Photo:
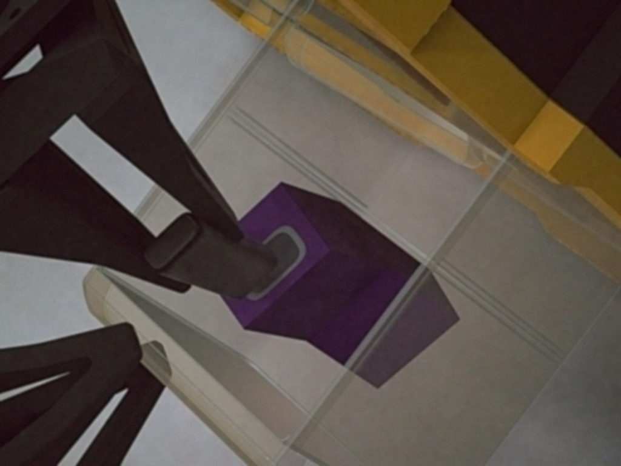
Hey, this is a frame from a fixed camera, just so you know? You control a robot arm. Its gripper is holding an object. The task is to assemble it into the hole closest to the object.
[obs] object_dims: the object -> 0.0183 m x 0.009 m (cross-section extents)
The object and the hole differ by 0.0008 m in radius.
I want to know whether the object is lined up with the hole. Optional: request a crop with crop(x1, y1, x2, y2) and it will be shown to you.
crop(130, 170, 400, 440)
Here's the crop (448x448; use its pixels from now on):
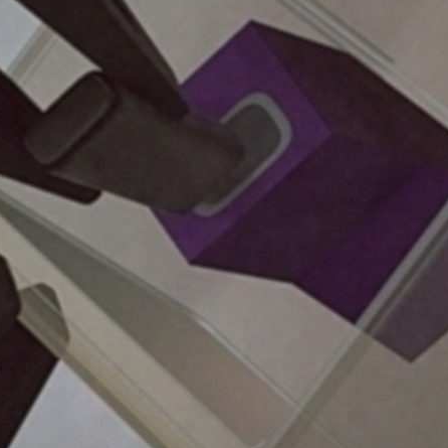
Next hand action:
Swing the object's back end 3° down in the image and 4° farther from the camera, pivoting on its leading end. Turn it 2° clockwise, as seen from its back end. Shift the object 4.1 mm up in the image and 1.7 mm closer to the camera. Then slide it straight in.
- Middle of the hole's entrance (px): (232, 154)
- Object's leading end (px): (203, 171)
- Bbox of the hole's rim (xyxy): [183, 103, 281, 205]
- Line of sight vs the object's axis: 23°
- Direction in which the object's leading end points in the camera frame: [0.34, 0.16, 0.93]
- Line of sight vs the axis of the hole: 27°
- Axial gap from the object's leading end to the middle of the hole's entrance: 5.8 mm
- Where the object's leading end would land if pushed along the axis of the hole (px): (218, 175)
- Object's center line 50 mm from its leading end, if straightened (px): (65, 138)
